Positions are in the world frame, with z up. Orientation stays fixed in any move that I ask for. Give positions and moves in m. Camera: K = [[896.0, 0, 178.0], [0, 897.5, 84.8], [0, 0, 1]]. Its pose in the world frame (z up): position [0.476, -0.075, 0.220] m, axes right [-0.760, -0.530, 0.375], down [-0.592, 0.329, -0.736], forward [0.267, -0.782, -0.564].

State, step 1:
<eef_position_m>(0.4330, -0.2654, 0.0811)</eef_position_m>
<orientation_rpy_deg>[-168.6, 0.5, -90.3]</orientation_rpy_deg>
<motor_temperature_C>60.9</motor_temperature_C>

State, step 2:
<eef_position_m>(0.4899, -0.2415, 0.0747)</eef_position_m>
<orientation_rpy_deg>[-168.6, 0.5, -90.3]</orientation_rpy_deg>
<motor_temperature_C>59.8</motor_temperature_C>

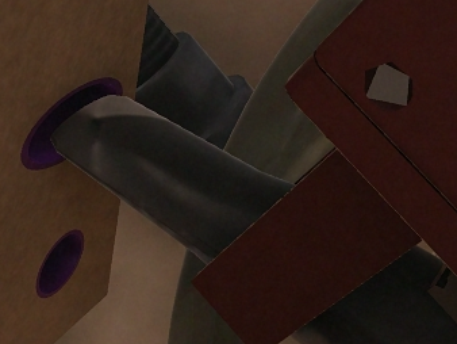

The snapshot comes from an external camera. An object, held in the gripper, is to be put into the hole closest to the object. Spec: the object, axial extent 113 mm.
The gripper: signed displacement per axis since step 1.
(0.0569, 0.0239, -0.0064)
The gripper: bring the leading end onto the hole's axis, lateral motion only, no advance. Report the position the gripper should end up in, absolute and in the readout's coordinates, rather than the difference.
(0.4891, -0.2417, 0.0718)
